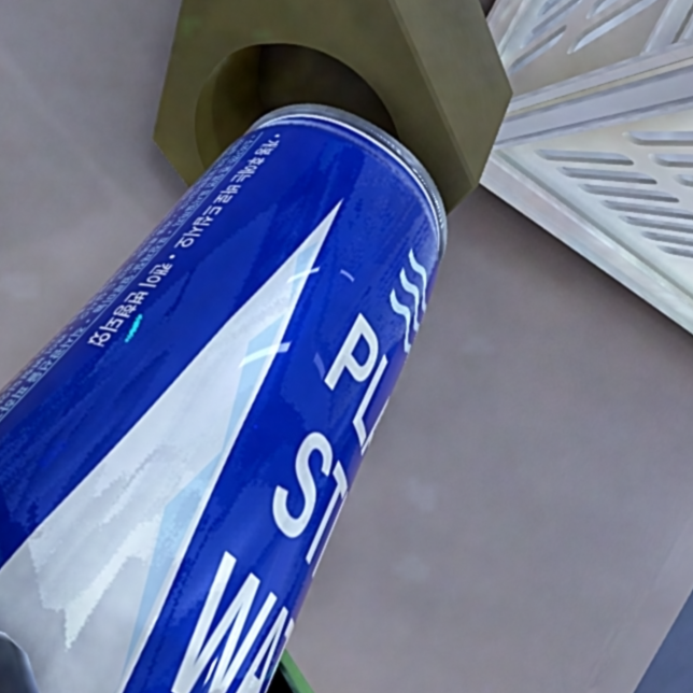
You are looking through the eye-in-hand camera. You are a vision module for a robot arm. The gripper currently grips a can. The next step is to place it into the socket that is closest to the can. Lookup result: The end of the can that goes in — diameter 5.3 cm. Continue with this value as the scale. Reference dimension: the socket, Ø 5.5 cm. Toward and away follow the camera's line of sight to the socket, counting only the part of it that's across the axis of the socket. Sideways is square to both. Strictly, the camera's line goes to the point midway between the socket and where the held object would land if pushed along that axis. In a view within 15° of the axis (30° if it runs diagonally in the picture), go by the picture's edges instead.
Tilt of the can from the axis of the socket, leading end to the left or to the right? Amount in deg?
right, 1°
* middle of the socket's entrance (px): (290, 160)
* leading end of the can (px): (329, 215)
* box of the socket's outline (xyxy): [194, 43, 402, 249]
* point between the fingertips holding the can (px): (65, 544)
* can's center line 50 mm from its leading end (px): (215, 388)
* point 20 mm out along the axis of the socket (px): (253, 208)
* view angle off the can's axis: 43°
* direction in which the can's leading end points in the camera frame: [0.48, -0.70, 0.54]
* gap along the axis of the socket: 14 mm
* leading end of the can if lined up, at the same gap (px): (266, 192)
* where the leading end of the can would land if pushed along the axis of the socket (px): (351, 181)
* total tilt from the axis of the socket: 1°
